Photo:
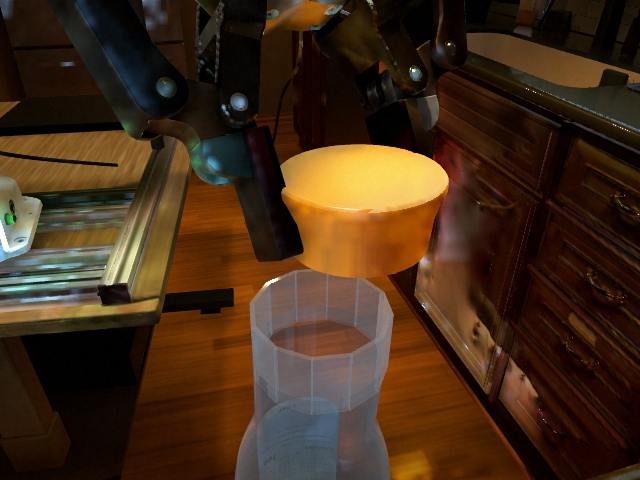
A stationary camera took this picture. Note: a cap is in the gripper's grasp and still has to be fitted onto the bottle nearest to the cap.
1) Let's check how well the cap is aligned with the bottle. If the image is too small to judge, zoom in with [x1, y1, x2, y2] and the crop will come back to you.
[160, 70, 480, 390]
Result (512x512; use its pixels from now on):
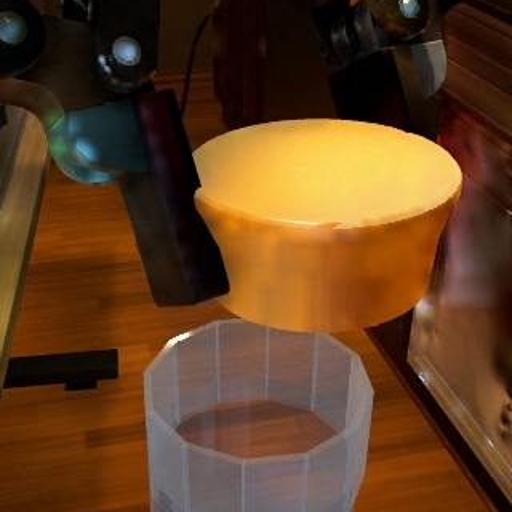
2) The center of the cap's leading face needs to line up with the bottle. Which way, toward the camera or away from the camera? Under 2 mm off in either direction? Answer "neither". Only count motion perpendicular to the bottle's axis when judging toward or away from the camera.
Toward
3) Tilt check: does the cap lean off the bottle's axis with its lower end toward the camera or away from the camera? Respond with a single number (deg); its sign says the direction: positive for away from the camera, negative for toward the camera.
-2
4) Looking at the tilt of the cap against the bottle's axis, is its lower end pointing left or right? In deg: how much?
Right, 2°
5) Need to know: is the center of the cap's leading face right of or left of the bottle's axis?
Right
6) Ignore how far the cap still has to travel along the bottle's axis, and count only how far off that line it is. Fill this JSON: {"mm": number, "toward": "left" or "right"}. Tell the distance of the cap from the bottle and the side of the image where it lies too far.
{"mm": 10, "toward": "right"}
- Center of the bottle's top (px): (256,380)
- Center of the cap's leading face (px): (315,272)
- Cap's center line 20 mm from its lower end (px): (317,180)
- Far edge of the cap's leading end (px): (315,223)
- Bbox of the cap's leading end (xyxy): [204, 223, 429, 334]
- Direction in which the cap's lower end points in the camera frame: [0.02, 0.87, 0.49]
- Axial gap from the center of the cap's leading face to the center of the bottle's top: 6 mm
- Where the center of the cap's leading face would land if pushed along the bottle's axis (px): (314,298)
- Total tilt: 3°
